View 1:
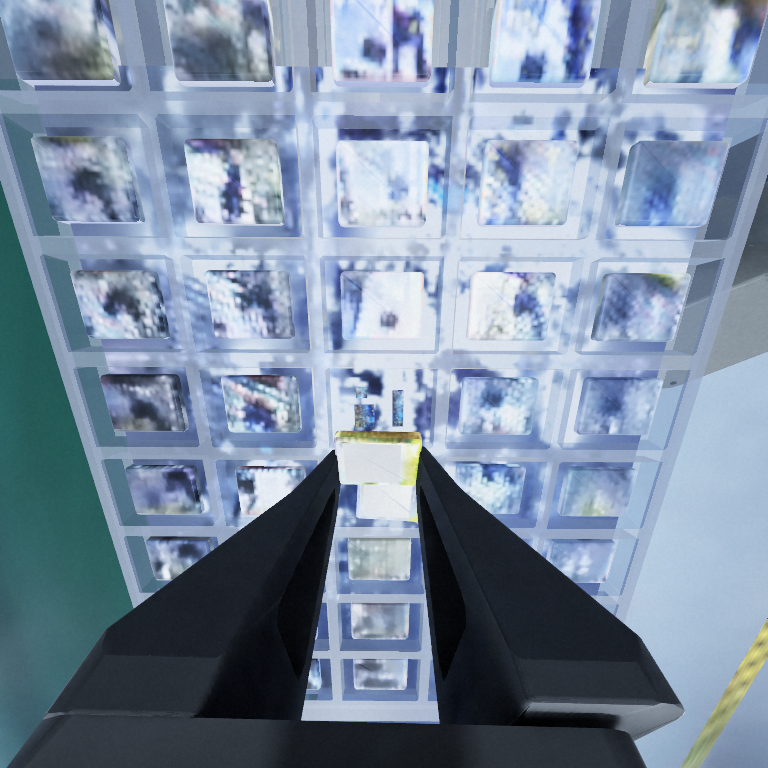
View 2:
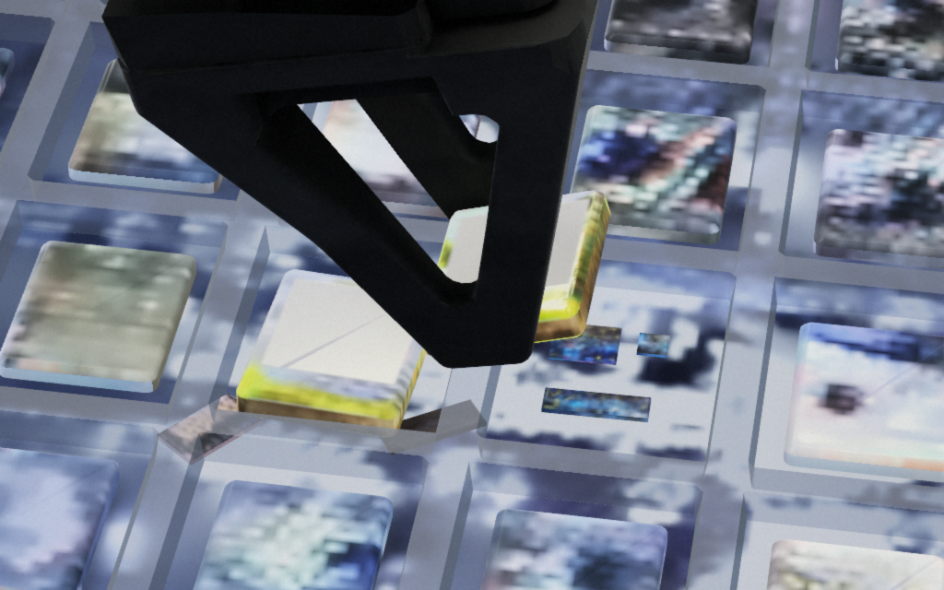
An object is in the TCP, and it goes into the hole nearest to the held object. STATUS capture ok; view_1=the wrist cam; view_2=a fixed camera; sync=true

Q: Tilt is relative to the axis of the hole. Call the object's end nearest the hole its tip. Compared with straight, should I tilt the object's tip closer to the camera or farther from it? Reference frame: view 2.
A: Farther from the camera.
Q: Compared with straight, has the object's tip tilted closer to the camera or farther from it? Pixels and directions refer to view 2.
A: Closer to the camera.
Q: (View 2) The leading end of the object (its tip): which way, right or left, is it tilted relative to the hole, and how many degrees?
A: Right, 17.6°
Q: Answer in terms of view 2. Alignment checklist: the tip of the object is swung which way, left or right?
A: right
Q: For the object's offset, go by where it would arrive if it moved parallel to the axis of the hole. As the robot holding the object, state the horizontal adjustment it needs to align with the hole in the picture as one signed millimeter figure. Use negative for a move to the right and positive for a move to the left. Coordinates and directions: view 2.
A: -14.4 mm
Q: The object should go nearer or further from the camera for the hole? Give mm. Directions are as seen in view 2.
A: Nearer, 2.8 mm.
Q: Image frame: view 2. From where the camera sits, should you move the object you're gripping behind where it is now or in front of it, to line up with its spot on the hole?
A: In front
